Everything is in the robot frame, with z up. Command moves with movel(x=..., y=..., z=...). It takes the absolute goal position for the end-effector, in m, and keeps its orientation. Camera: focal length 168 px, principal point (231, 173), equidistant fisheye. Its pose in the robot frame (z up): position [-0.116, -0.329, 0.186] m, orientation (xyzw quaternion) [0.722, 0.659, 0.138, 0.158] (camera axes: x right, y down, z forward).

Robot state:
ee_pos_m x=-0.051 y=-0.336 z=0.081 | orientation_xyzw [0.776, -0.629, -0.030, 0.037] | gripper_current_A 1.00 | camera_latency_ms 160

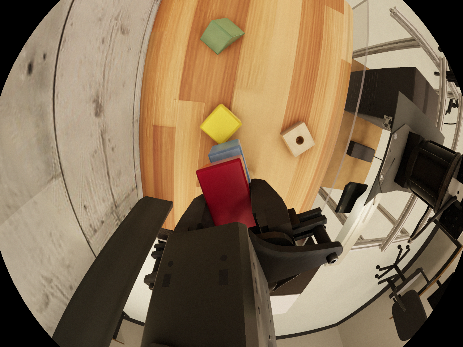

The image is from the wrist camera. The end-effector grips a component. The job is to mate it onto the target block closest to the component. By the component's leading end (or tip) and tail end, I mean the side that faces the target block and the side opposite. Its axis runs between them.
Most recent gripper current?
1.00 A
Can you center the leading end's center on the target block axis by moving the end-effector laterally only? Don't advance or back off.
movel(x=-0.056, y=-0.336, z=0.081)
